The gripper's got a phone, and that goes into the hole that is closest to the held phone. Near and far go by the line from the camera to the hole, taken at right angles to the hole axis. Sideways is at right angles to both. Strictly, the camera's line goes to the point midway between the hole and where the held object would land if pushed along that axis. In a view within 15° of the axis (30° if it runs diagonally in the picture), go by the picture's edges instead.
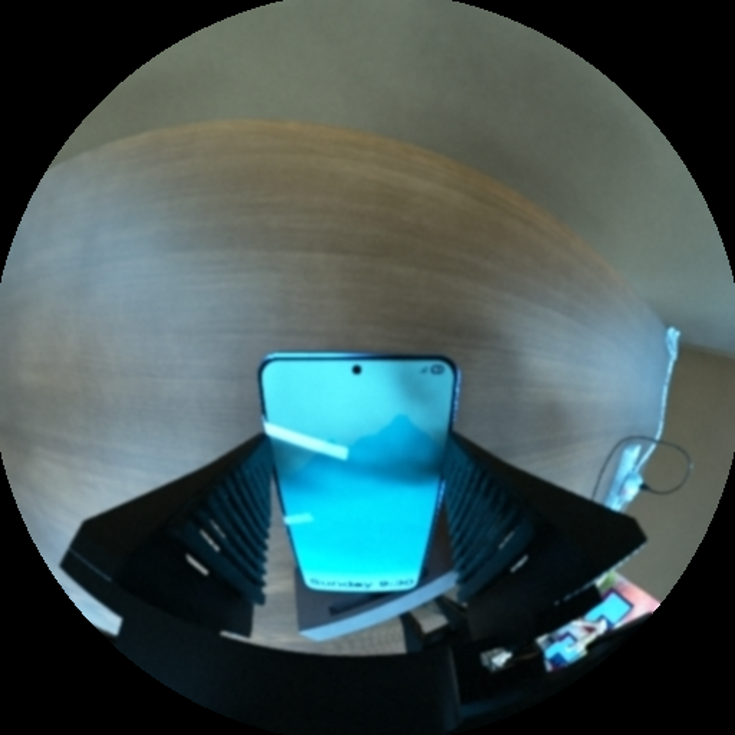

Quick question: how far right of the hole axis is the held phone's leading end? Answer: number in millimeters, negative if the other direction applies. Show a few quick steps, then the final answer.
Leading end at (361, 587), hole at (376, 593)
Gap along the axis ≈ 13.7 mm
Pushed straight in, it lands at (370, 594)
Its miss has a component of 4.7 px left
Scale that way ≈ 1.42 px/mm
Offset = 4.7 / 1.42 = 3.3 mm
=> -3.3
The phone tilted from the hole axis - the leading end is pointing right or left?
Left
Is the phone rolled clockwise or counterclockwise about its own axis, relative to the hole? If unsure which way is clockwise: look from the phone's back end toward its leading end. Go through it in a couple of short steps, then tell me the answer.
Across its leading end, its midline runs from (311, 584) to (411, 585)
Matched to the hole, that would run from (311, 594) to (408, 576)
So it's rolled about 14° clockwise
=> Clockwise
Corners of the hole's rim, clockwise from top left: (328, 604), (423, 563), (429, 574), (330, 616)
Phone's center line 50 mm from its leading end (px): (360, 544)
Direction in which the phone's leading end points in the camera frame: [-0.01, 0.97, 0.23]
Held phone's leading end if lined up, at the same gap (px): (367, 586)
